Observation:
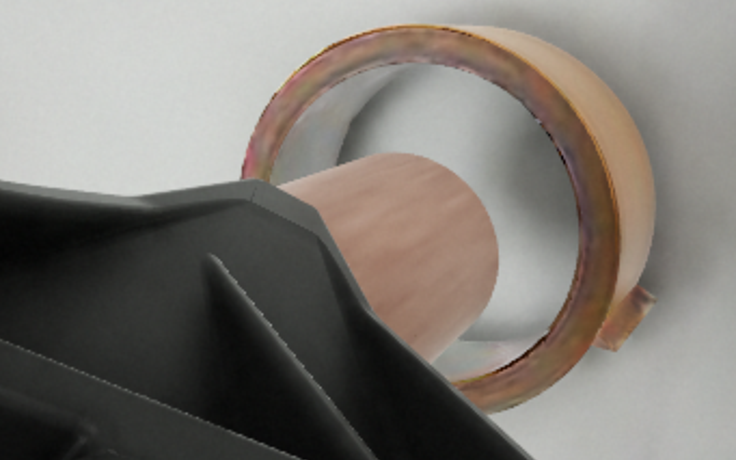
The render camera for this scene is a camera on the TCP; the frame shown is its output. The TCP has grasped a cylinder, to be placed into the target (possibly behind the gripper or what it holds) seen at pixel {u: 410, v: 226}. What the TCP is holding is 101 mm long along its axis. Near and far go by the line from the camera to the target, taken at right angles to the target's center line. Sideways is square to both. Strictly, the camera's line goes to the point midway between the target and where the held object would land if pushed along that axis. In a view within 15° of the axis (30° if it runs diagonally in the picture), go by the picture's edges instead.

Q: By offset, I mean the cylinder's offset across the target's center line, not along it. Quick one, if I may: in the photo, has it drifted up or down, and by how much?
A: Down, 3.6 mm
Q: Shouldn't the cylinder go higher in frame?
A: Yes
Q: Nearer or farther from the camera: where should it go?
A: farther
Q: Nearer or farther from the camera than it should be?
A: nearer
